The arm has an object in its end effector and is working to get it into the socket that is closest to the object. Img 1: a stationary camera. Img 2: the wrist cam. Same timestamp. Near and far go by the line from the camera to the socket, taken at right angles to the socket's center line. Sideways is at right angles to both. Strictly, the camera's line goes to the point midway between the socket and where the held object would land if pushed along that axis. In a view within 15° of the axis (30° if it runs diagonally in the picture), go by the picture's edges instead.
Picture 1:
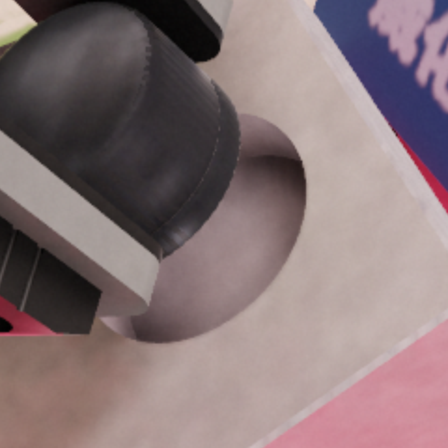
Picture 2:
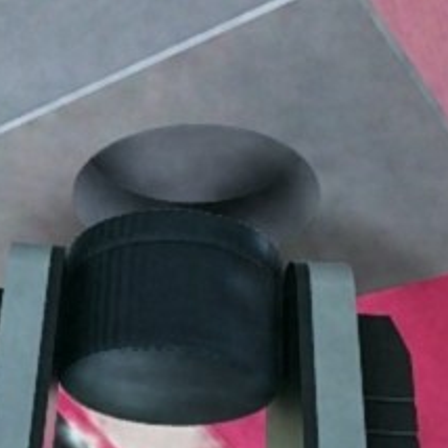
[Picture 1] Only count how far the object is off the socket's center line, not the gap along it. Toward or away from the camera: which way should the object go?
Toward the camera
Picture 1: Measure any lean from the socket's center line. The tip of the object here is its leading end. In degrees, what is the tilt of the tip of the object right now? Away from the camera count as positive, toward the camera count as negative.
-3°
